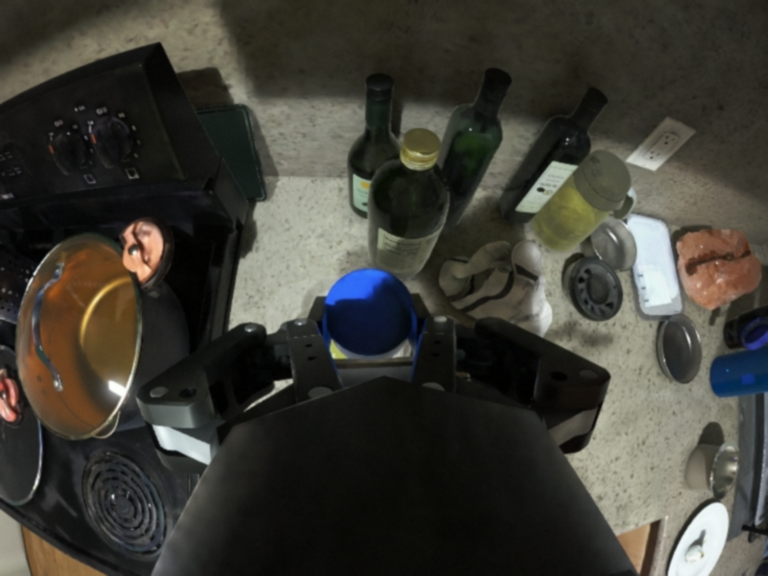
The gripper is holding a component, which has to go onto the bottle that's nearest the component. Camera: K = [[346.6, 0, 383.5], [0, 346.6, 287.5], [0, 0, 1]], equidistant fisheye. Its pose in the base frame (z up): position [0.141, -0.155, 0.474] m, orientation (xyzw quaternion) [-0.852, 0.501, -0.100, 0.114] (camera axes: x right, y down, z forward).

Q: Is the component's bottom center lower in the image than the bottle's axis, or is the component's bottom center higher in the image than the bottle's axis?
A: lower
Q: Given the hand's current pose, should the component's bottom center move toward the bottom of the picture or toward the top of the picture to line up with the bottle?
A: up
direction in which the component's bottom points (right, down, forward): [-0.04, 0.36, 0.93]
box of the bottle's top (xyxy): [300, 278, 360, 336]
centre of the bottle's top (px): (330, 307)
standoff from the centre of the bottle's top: 22.2 mm
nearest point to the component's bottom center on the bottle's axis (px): (326, 297)
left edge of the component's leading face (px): (329, 324)
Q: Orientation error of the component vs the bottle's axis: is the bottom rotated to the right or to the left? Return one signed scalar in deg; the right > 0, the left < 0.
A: 1
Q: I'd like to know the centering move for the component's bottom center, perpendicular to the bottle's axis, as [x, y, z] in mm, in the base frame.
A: [1.7, 27.6, 0.0]
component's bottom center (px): (369, 325)
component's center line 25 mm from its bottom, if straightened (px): (370, 314)
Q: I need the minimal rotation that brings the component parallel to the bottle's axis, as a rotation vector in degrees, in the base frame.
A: [3, -3, 0]
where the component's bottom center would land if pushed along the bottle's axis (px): (369, 332)
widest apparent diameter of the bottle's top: 60 px
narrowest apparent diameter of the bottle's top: 57 px
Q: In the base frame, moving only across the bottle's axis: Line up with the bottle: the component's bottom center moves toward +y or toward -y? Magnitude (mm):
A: +y, 27.6 mm
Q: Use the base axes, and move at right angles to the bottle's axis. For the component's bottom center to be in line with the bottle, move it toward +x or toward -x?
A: +x
